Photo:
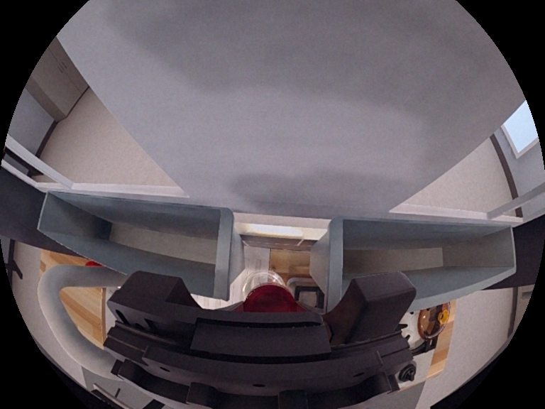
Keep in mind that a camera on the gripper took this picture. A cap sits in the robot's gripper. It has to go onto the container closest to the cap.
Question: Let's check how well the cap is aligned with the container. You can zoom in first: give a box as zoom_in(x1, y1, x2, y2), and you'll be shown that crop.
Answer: zoom_in(220, 250, 330, 360)
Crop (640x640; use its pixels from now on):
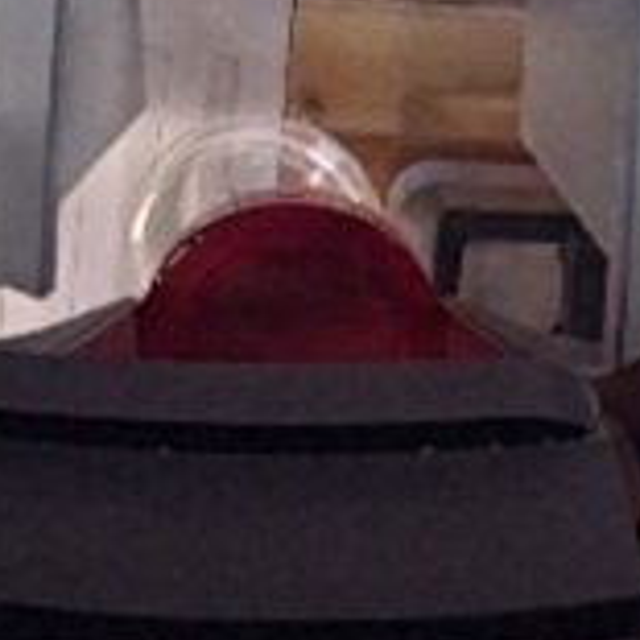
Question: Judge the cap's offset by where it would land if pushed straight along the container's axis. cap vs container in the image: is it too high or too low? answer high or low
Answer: low
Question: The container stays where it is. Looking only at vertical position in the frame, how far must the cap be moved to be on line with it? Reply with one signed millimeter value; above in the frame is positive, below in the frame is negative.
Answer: +10.8 mm
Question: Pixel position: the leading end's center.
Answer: (291, 325)
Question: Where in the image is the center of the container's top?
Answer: (246, 254)
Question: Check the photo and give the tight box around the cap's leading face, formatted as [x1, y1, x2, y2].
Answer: [146, 186, 437, 456]
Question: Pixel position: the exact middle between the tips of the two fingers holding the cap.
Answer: (286, 321)
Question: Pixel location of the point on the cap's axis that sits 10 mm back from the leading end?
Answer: (291, 341)
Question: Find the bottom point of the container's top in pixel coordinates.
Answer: (246, 366)
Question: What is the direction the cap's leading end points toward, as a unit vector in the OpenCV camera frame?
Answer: [0.00, 0.29, 0.96]
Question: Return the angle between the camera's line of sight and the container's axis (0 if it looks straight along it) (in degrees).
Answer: 8
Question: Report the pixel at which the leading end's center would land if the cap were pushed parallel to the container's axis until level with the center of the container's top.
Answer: (292, 320)
